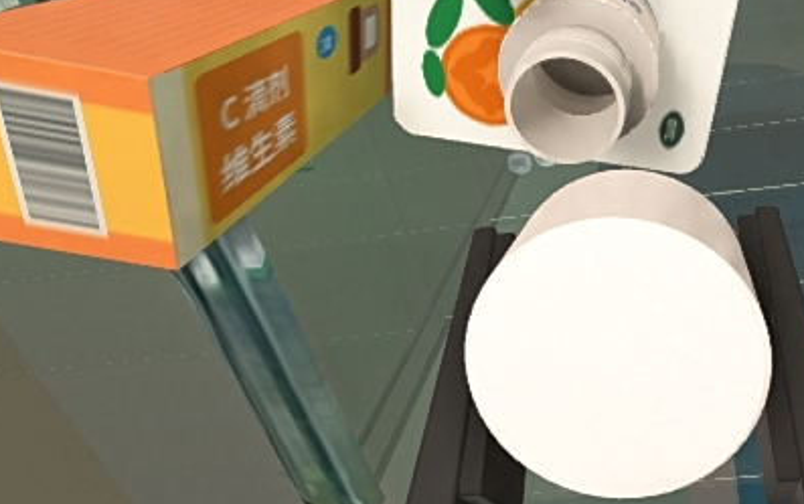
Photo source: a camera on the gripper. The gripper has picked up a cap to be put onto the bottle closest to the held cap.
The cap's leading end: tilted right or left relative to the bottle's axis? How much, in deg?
right, 4 degrees
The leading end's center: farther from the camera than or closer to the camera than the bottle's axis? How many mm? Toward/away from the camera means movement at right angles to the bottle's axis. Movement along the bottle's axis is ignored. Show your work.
Leading end at (628, 282), bottle at (564, 110)
Gap along the axis ≈ 35.6 mm
Pushed straight on, it lands at (635, 184)
Its miss has a component of 58.1 px farther from the camera
Scale that way ≈ 4.09 px/mm
Offset = 58.1 / 4.09 = 14.2 mm
Answer: farther, 14.2 mm
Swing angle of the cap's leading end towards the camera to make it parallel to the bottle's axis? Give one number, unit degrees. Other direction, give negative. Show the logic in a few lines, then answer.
Leading end at (628, 282)
20 mm back along its center line: (619, 342)
If it were straight, that would be at (621, 370)
The difference has a component of 24.3 px closer to the camera
At about 5.43 px/mm, that's 24.3 / 5.43 = 4.5 mm
Its tail end leans asin(4.5 / 20) = 13° that way, so its leading end points farther from the camera
Answer: 13
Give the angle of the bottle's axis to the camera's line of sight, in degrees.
23 degrees
